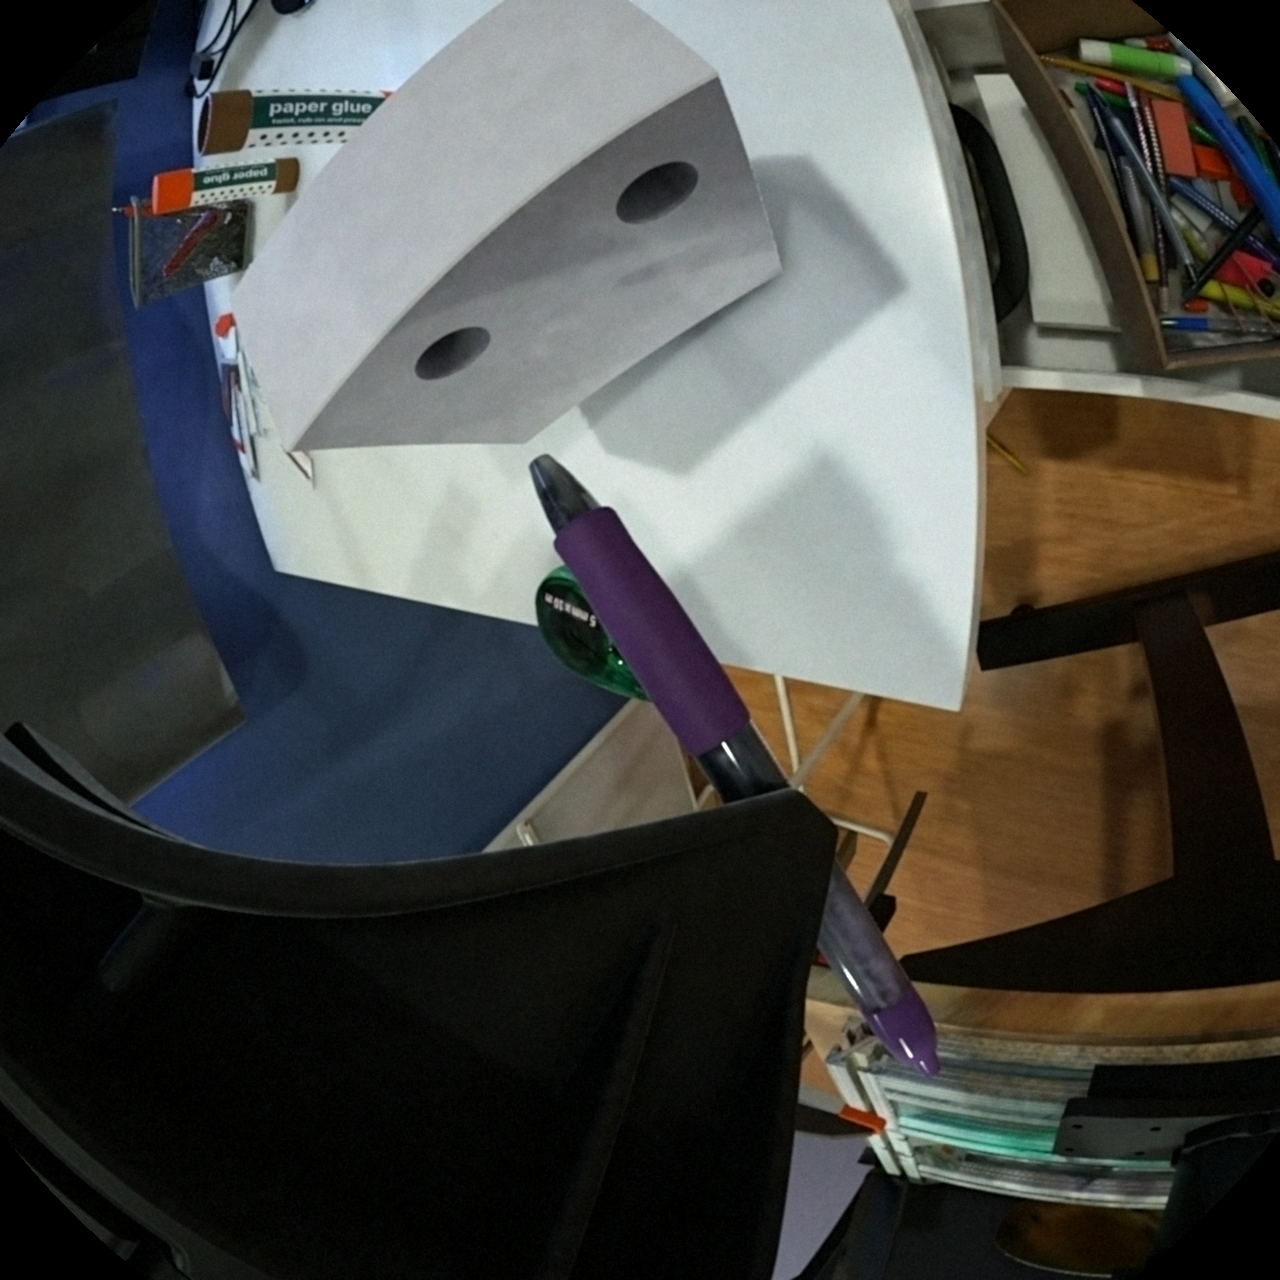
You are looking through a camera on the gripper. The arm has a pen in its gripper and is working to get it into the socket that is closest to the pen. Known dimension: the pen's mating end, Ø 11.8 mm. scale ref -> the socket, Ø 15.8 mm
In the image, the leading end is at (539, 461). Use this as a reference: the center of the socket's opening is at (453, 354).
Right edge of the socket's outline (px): (489, 333)
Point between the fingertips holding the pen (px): (782, 815)
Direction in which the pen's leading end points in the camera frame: [-0.54, -0.84, 0.06]
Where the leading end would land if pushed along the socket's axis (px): (464, 334)

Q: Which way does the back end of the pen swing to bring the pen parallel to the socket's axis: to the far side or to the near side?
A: Far side

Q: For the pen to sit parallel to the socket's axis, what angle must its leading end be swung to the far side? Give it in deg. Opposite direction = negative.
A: -10

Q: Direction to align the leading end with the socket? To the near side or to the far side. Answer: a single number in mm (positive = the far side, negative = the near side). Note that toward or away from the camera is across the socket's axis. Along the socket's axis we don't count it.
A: 4.6

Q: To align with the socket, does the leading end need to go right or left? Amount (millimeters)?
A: Left, 3.7 mm

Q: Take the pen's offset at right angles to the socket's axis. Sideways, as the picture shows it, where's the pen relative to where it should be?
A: Too far right
